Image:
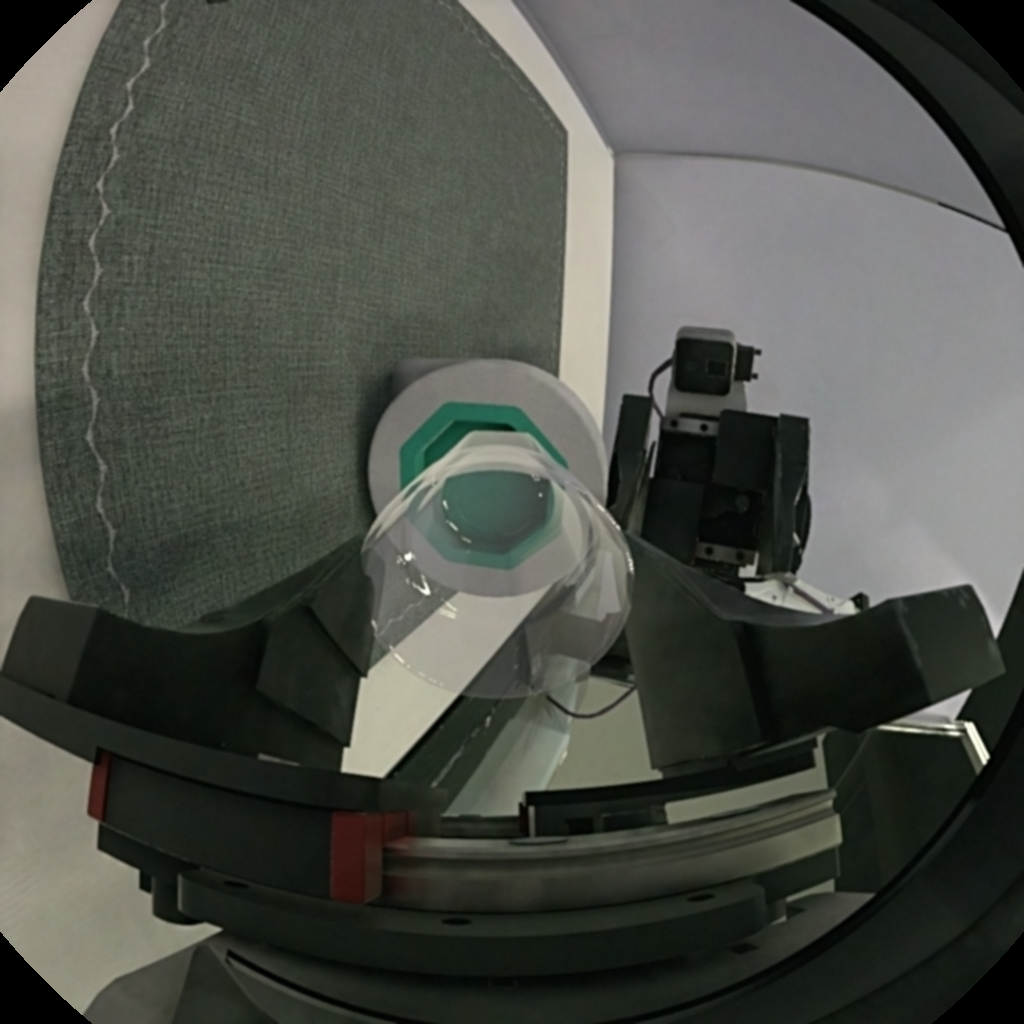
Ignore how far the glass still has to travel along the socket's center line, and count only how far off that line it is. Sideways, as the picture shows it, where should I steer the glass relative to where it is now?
Further left
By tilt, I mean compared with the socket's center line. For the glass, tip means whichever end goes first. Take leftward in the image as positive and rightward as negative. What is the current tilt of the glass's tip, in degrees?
12.9°
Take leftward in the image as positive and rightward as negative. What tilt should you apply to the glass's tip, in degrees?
-12.9°
